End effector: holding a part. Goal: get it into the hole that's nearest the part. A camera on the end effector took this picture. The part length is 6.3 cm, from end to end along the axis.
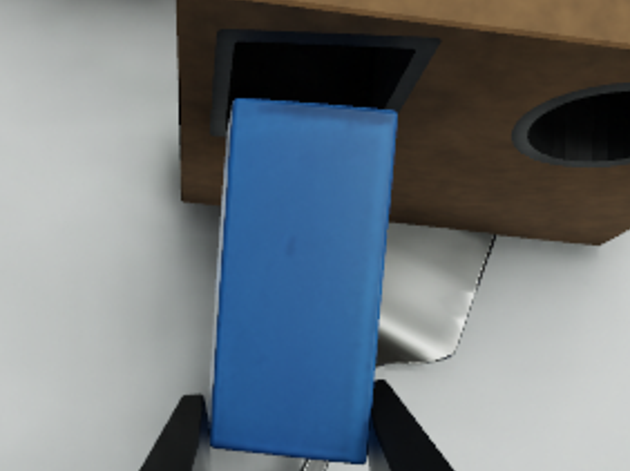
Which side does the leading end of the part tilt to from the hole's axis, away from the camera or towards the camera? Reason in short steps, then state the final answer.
If it were straight, the part would be seen about 64° from end-on
It's seen about 76° from end-on
Its rear end leans 76 - 64 = 12° away from the camera, so its leading end points towards the camera
Final answer: Towards
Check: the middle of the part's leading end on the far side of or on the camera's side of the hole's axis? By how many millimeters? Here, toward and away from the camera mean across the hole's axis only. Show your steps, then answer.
Leading end at (303, 122), hole at (309, 94)
Gap along the axis ≈ 4.4 mm
Pushed straight in, it lands at (304, 101)
Its miss has a component of 7.5 px away from the camera
Scale that way ≈ 2.54 px/mm
Offset = 7.5 / 2.54 = 3.0 mm
Final answer: Far side, 3.0 mm
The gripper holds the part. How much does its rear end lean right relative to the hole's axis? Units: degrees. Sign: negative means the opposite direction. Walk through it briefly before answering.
Leading end at (303, 122)
50 mm back along its center line: (281, 377)
If it were straight, that would be at (284, 376)
The difference has a component of 2.9 px left
At about 5.13 px/mm, that's 2.9 / 5.13 = 0.6 mm
Its rear end leans asin(0.6 / 50) = 1° that way, so its leading end points right
Final answer: -1
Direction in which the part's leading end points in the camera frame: [0.08, -0.99, -0.11]
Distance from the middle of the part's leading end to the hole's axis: 3.0 mm
